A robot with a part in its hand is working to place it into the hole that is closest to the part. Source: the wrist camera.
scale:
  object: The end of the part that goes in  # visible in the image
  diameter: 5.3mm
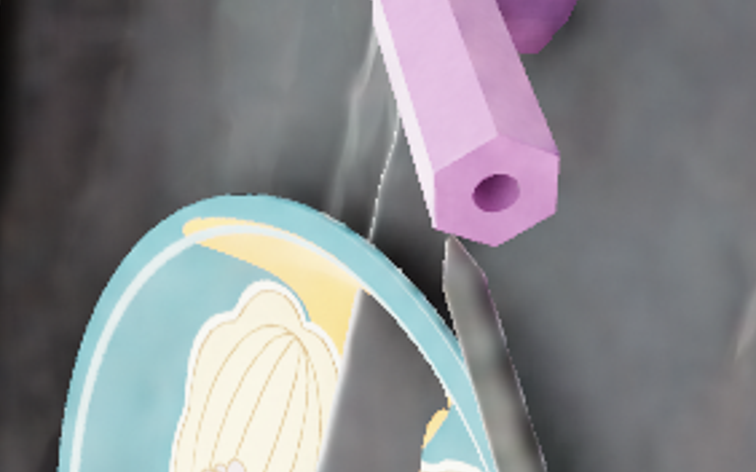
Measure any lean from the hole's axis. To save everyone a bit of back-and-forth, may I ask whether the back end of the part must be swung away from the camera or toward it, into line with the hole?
Toward
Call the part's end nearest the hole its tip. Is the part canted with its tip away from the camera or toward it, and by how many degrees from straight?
Tip toward the camera, 5°
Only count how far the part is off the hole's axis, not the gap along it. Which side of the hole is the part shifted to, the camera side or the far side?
The far side, 2.2 mm.
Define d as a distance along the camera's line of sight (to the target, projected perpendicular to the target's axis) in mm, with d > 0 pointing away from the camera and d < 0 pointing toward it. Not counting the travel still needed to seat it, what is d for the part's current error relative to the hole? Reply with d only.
2.2
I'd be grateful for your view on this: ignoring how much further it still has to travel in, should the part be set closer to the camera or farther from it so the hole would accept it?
closer
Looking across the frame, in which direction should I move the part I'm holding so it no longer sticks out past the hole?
To the right.
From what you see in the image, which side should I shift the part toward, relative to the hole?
The right
